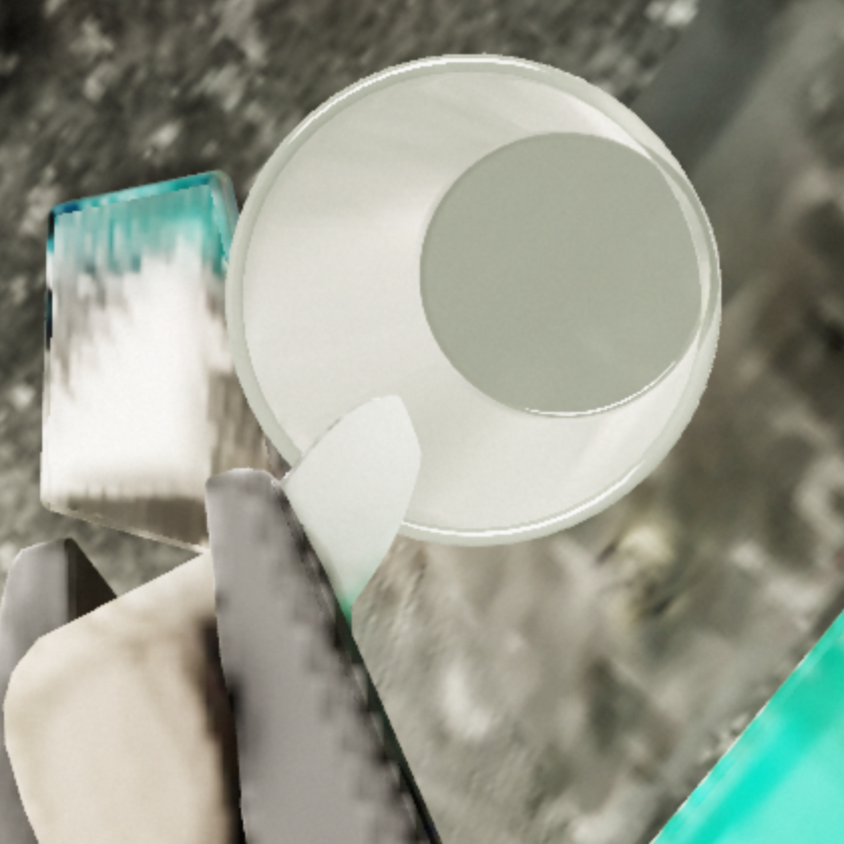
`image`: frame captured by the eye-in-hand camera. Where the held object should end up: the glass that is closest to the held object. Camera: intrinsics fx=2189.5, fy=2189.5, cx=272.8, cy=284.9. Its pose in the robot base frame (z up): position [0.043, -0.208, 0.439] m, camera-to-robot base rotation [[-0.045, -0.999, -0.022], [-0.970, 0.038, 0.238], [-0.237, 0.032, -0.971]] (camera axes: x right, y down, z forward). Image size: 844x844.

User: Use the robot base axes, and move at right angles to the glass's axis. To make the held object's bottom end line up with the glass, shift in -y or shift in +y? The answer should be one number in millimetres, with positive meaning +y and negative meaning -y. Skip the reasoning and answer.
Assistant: -8
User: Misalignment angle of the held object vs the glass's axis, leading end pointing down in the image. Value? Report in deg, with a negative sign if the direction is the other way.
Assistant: 2
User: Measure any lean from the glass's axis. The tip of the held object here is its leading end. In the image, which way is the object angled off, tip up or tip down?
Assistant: Tip down
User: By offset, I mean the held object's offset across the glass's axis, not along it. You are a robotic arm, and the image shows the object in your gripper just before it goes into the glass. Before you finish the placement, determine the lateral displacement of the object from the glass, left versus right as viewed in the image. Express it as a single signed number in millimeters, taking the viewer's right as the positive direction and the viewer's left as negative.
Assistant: -8 mm
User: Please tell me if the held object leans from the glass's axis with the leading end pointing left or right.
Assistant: Left
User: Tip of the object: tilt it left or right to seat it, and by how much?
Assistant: Right by 6°
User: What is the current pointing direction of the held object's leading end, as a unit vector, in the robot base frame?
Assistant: [-0.04, 0.11, -0.99]
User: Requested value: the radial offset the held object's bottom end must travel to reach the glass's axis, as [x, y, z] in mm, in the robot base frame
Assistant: [16.6, -8.3, 0.0]
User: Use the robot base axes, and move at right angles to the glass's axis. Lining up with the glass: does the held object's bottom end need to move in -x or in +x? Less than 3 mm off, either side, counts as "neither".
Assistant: +x
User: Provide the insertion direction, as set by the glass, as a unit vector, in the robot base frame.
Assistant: [0.00, 0.00, -1.00]
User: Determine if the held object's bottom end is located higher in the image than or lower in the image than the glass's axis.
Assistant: Lower
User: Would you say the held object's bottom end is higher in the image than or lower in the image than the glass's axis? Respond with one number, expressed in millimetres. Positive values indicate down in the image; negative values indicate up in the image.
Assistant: 17
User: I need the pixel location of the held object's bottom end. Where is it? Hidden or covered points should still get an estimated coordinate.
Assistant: (407, 427)
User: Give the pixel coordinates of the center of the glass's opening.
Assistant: (465, 301)
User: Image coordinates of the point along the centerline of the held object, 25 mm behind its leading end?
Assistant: (393, 438)
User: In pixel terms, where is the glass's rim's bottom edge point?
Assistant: (465, 533)
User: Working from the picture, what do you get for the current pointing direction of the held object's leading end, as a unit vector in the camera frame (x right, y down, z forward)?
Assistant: [0.13, 0.01, 0.99]
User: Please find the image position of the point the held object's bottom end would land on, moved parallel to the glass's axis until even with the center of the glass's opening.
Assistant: (410, 426)
